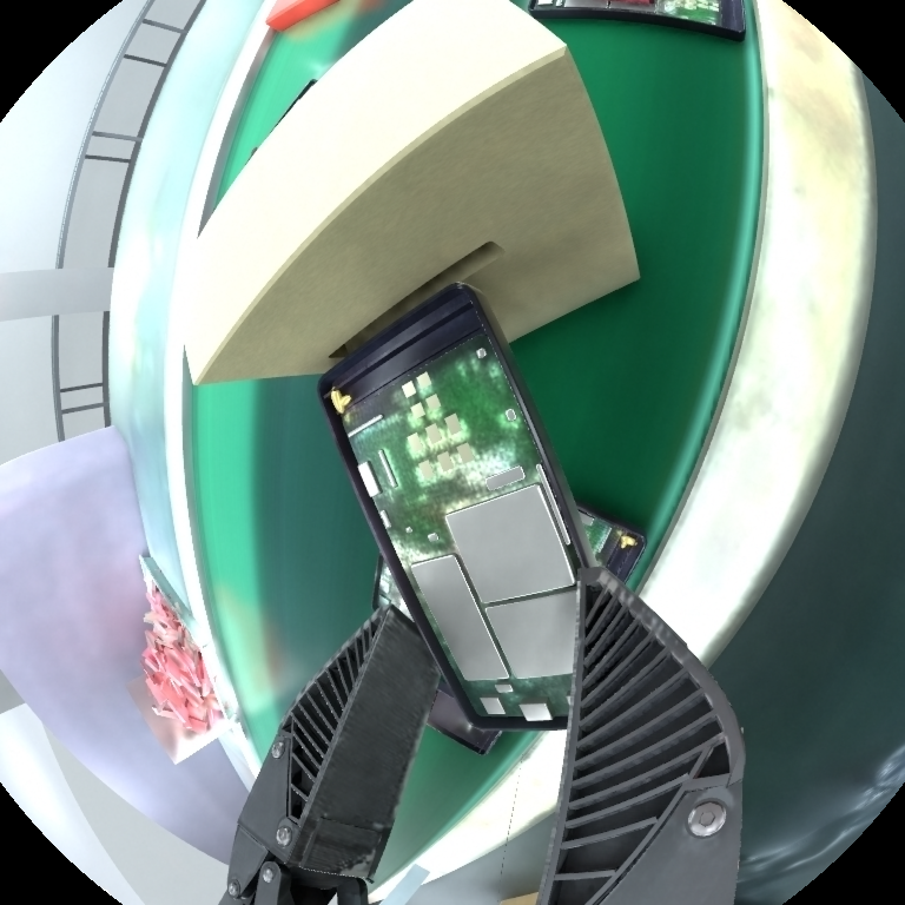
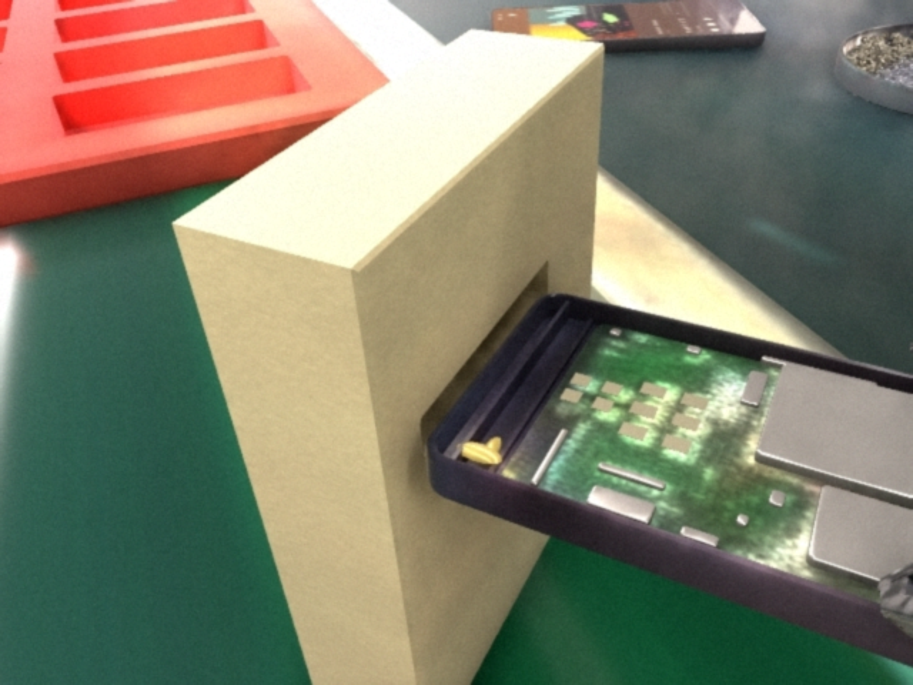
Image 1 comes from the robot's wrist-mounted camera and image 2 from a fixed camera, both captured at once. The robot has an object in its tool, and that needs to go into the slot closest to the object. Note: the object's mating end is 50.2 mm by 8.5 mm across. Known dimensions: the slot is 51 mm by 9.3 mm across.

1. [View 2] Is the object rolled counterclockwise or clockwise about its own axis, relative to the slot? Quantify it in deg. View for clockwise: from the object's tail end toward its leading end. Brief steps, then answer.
Across its leading end, its midline runs from (487, 358) to (488, 397)
Matched to the slot, that would run from (487, 359) to (488, 396)
So it's rolled about 2° clockwise
Final answer: 2 deg clockwise

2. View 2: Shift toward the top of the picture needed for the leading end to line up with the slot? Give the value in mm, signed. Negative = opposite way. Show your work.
Leading end at (488, 378), slot at (492, 350)
Gap along the axis ≈ 3.0 mm
Pushed straight in, it lands at (472, 373)
Its miss has a component of 28.3 px toward the bottom of the picture
Scale that way ≈ 5.69 px/mm
Offset = 28.3 / 5.69 = 5.0 mm
Final answer: 5.0

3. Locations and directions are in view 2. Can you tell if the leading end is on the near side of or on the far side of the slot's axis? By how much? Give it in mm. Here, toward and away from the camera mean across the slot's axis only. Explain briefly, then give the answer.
View 2: leading end at (488, 378), slot at (492, 350)
View 1: leading end at (386, 334), slot at (407, 306)
Let g be the gap along the axis, d the offset away from view 2's camera, and s the offset downward in view 2
s ≈ 5.0 mm
In view 2 it looks 0.5 mm out along the axis: 0.93 g + 0.36 d - 0.01 s = 0.5
In view 1 it looks -7.2 mm across the axis (right is positive): 0.98 d - 0.22 s = -7.2
Solving: g = 3.0 mm, d = -6.2 mm
Final answer: 6.2 mm to the near side

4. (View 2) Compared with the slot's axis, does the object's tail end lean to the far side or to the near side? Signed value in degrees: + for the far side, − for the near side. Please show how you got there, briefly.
If it were straight, the object would be seen about 69° from end-on
It's seen about 70° from end-on
Its tail end leans 70 - 69 = 1° to the far side, so its leading end points to the near side
Final answer: 1

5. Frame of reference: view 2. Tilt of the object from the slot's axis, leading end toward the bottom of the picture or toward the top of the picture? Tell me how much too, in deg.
0 deg

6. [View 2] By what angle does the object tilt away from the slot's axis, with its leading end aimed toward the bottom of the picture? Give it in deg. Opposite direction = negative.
0
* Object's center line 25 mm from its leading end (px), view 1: (427, 430)
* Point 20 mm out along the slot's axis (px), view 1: (440, 383)
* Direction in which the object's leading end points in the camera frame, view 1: [-0.39, -0.92, 0.01]
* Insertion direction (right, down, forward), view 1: [-0.38, -0.92, 0.01]
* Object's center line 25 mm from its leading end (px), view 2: (630, 419)
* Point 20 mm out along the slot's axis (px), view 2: (598, 379)
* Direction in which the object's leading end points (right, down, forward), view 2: [-0.89, -0.24, 0.39]
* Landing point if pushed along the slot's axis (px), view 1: (382, 323)

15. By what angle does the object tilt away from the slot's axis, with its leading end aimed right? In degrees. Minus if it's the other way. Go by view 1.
-1

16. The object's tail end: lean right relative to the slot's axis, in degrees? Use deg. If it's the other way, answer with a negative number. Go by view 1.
1
